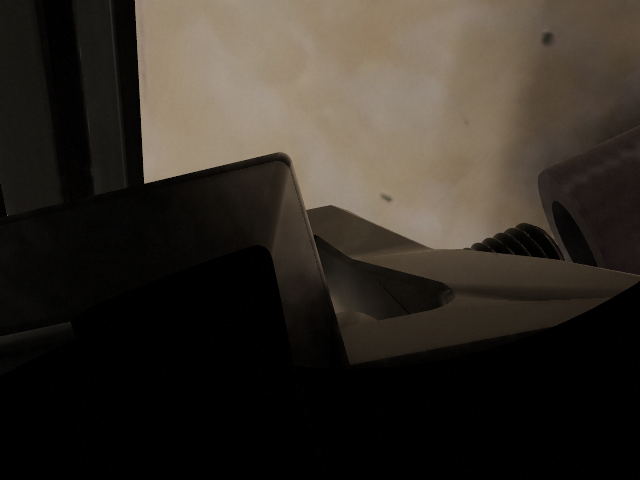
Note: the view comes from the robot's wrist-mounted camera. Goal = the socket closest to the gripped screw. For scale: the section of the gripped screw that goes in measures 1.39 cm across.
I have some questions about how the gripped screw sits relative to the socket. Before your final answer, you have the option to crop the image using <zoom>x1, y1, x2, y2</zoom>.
<zoom>420, 90, 640, 310</zoom>
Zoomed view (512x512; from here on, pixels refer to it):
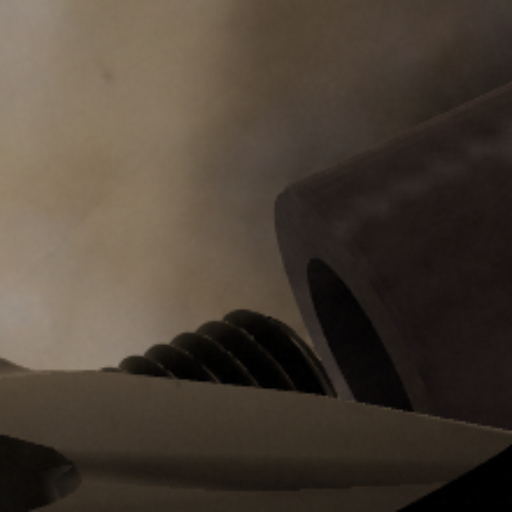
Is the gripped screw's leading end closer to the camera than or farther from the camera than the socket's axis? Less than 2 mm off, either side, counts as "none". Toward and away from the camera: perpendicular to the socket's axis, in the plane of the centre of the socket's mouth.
closer
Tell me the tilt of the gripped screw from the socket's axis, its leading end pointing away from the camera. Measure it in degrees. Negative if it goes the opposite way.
14.6
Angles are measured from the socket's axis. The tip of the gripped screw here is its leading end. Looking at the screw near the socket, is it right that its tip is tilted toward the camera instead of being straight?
No
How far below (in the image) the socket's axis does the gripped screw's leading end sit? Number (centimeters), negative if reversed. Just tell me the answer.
-0.02
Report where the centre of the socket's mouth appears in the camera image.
(364, 366)
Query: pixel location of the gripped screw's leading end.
(298, 392)
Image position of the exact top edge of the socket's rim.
(310, 258)
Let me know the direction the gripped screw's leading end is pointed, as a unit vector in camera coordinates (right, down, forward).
[0.91, -0.38, 0.15]
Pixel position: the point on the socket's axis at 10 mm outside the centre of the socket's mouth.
(237, 422)
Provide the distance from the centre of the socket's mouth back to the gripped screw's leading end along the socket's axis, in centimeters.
0.69 cm
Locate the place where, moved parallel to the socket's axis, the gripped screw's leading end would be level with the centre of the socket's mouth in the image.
(394, 349)
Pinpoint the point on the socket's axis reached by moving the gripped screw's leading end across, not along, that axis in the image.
(276, 405)
